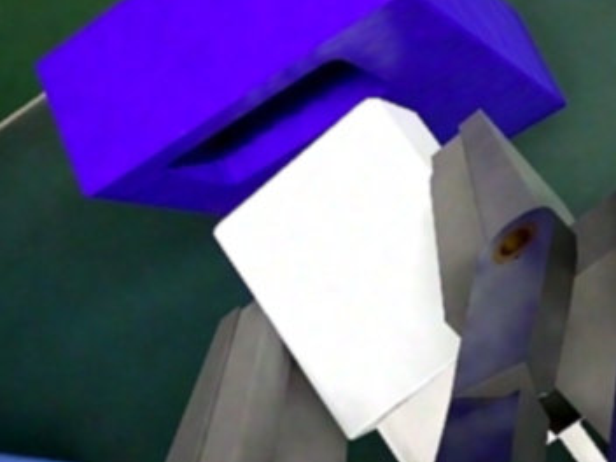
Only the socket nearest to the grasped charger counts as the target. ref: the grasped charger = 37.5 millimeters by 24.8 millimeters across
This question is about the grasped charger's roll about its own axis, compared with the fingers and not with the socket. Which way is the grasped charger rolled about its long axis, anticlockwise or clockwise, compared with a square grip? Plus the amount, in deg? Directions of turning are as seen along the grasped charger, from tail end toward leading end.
0°
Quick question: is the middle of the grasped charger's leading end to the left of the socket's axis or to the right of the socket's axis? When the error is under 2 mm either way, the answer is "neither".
right
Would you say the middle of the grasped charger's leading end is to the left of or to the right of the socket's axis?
right
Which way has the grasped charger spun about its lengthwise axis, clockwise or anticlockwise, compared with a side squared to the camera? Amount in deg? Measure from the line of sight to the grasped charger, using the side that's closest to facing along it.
anticlockwise, 17°
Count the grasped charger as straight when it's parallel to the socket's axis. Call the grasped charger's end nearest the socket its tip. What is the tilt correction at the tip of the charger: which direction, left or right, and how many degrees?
Right, 10°
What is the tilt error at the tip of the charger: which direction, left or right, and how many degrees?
Left, 10°
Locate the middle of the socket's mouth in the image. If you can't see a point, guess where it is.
(279, 127)
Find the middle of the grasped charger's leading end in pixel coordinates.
(315, 169)
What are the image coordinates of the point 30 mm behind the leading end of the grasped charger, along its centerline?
(412, 307)
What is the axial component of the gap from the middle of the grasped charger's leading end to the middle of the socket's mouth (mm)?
9.2 mm
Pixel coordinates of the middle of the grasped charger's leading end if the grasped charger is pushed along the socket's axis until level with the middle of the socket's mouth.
(295, 125)
